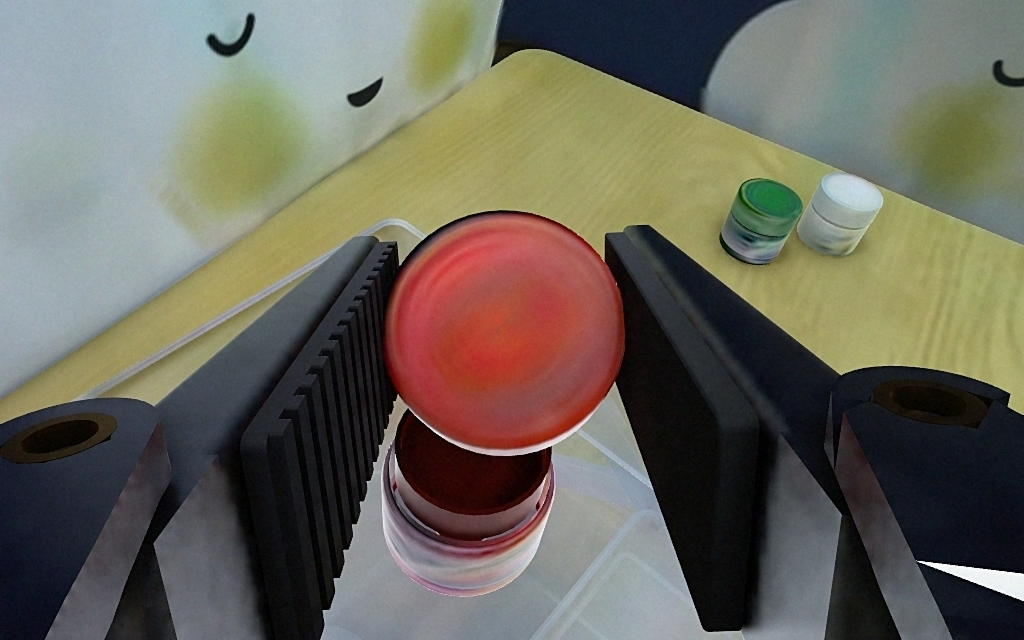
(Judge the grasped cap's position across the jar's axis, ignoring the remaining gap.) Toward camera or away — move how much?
1 mm toward the camera.
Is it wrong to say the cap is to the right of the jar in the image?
No
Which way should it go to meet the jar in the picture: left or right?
Left
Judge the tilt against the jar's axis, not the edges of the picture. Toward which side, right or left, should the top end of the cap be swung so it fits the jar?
right
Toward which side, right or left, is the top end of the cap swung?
left
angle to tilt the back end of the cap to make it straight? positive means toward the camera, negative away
-30°
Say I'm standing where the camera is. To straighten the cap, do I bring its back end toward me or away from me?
Away
